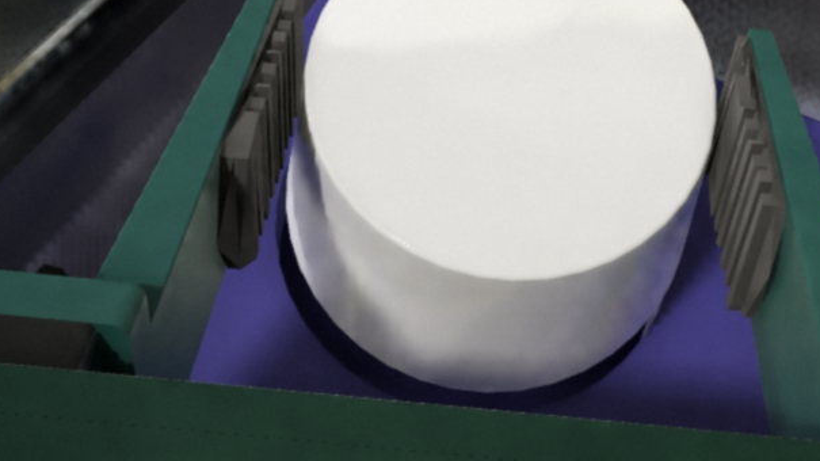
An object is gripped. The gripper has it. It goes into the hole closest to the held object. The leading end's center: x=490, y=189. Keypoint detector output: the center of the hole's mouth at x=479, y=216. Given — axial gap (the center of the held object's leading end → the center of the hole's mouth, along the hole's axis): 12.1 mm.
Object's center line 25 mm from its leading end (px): x=501, y=139
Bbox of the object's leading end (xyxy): [286, 16, 686, 391]
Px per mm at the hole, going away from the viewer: 4.2
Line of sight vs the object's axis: 22 degrees
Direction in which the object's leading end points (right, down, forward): [-0.12, 0.46, 0.88]
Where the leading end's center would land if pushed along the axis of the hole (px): x=484, y=216
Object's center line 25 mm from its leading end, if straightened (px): x=506, y=125
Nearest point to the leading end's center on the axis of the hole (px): x=485, y=189

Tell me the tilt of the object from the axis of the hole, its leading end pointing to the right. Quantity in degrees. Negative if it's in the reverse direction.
1

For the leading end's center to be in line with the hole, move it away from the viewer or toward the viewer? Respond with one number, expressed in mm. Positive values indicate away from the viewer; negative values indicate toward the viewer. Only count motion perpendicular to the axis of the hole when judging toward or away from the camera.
-0.4

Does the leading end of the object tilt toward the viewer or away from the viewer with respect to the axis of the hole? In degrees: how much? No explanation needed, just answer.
7 degrees away

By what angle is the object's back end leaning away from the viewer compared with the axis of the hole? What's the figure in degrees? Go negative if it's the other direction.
-7
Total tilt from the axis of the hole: 7 degrees
